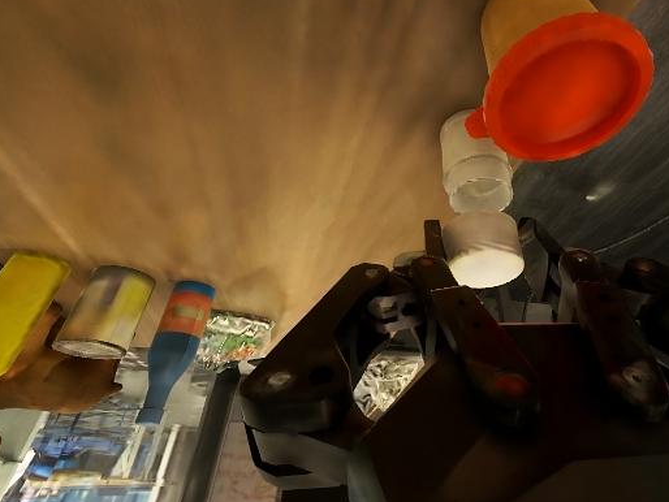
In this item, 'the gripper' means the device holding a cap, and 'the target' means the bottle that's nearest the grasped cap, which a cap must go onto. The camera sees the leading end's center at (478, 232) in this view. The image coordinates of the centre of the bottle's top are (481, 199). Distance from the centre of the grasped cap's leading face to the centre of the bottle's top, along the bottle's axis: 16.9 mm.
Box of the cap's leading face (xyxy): [442, 209, 516, 251]
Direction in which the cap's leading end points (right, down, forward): [-0.02, -0.80, 0.60]
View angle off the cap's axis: 57°
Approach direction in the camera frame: [-0.02, -0.80, 0.60]
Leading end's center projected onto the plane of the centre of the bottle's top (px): (474, 202)
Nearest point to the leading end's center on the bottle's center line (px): (486, 229)
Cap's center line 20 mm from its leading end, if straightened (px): (485, 272)
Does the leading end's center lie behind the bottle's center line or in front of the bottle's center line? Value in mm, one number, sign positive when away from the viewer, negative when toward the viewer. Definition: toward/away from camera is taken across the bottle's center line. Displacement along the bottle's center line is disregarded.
1.6
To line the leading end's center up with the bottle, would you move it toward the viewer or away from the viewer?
Toward
